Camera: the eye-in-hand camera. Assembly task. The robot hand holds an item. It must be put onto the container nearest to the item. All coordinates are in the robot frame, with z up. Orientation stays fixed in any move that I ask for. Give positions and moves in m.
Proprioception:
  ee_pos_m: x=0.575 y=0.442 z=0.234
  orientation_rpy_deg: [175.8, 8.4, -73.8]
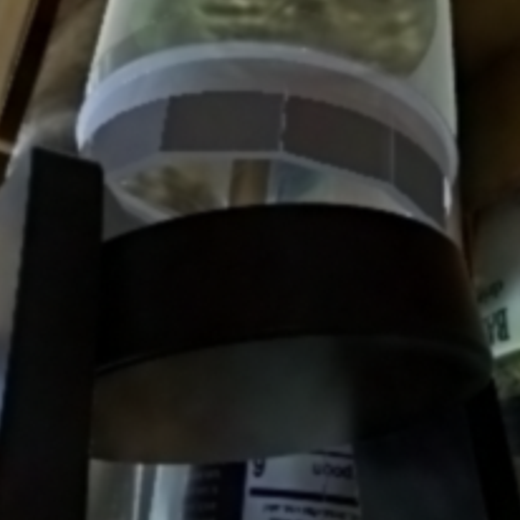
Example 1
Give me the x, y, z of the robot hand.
x=0.575 y=0.442 z=0.234

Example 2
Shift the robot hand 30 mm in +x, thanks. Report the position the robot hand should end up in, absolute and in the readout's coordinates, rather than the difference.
x=0.605 y=0.442 z=0.234
